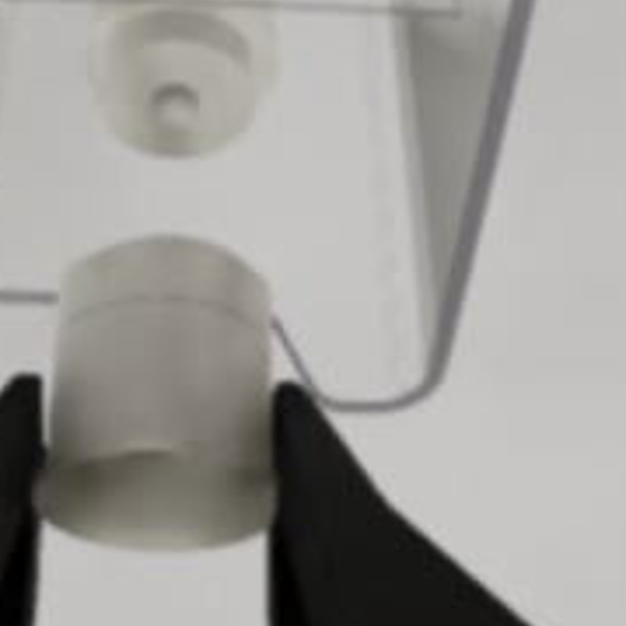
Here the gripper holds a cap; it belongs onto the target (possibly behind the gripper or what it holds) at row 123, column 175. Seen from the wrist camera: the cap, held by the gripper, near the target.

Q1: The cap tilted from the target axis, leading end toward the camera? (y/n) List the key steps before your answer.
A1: If it were straight, the cap would be seen about 49° from end-on
It's seen about 59° from end-on
Its tail end leans 59 - 49 = 10° away from the camera, so its leading end points toward the camera
Answer: yes

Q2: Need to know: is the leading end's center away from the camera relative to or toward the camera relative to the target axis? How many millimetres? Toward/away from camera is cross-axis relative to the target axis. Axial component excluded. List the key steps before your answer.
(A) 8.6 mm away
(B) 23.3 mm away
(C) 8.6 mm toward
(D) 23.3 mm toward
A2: Leading end at [165, 293], target at [175, 123]
Gap along the axis ≈ 19.2 mm
Pushed straight on, it lands at [170, 175]
Its miss has a component of 51.6 px away from the camera
Scale that way ≈ 6.02 px/mm
Offset = 51.6 / 6.02 = 8.6 mm
Answer: A

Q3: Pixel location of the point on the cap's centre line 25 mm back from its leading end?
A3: [157, 496]

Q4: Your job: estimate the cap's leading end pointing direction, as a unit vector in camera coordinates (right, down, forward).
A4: [0.02, -0.89, 0.45]
